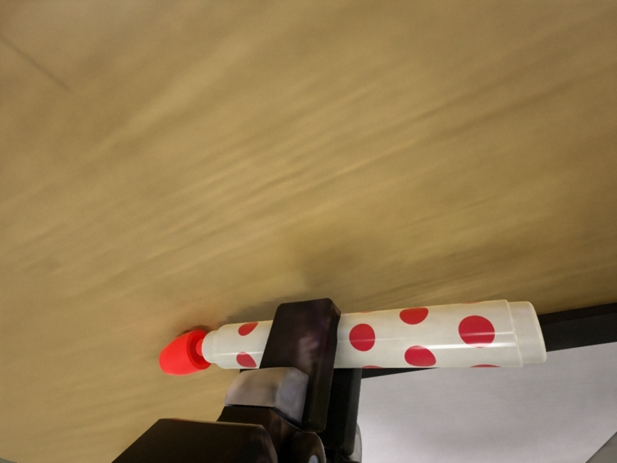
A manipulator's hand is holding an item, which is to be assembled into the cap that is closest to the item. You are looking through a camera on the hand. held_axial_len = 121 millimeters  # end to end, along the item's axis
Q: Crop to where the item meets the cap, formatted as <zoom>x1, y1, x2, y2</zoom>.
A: <zoom>130, 270, 260, 400</zoom>
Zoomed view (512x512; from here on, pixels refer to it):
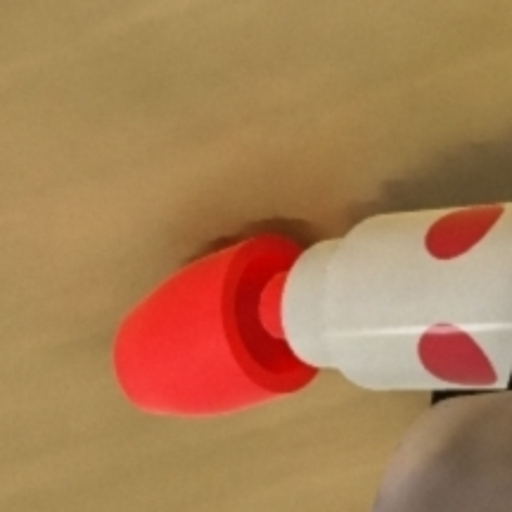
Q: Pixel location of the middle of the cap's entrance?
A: (278, 312)
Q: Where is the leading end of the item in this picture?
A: (276, 305)
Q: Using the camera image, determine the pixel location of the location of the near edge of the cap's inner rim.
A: (236, 327)
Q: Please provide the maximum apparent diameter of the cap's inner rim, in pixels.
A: 123 px
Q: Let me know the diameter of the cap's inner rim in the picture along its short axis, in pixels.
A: 84 px
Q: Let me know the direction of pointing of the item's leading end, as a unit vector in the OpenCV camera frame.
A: [-0.87, 0.20, 0.46]
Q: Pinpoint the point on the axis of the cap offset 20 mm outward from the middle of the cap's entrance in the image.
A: (421, 260)
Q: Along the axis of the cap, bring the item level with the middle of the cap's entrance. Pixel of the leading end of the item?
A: (248, 315)
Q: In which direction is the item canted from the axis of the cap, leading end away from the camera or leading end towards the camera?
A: away
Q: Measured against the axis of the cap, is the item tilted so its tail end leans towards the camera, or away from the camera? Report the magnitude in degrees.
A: towards, 7.8°
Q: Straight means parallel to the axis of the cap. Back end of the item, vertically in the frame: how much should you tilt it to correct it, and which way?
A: 11.8°, up
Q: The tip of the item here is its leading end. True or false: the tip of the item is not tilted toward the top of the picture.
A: False
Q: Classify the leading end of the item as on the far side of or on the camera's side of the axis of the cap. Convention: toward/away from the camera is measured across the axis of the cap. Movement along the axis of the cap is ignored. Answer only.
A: camera's side
